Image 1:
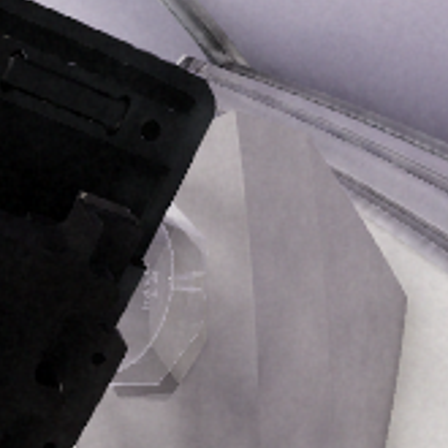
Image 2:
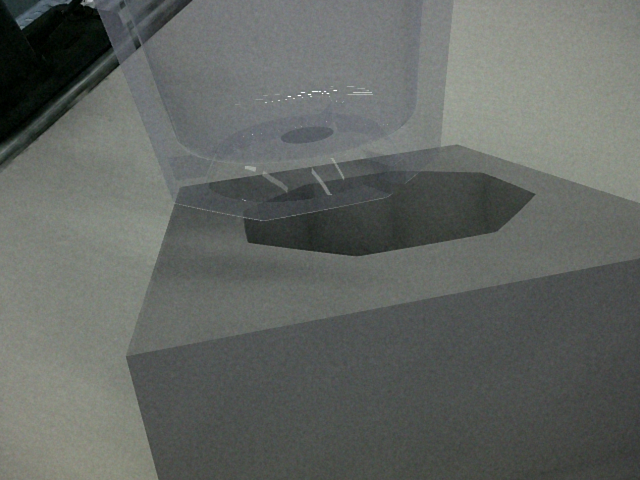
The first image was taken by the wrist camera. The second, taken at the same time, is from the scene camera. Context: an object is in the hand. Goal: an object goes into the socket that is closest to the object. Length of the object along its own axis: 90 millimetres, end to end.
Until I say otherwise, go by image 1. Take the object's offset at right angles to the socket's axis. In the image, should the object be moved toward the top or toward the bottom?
Bottom

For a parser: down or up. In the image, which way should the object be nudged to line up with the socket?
down

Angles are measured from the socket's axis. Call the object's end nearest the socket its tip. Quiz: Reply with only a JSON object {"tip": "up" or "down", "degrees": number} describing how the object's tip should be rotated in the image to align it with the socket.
{"tip": "up", "degrees": 9}

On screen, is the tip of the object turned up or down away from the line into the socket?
down

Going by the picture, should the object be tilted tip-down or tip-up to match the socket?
tip-up

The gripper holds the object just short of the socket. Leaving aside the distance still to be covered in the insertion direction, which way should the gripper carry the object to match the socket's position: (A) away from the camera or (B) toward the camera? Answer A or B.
A

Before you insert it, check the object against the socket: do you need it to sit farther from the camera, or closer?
Farther
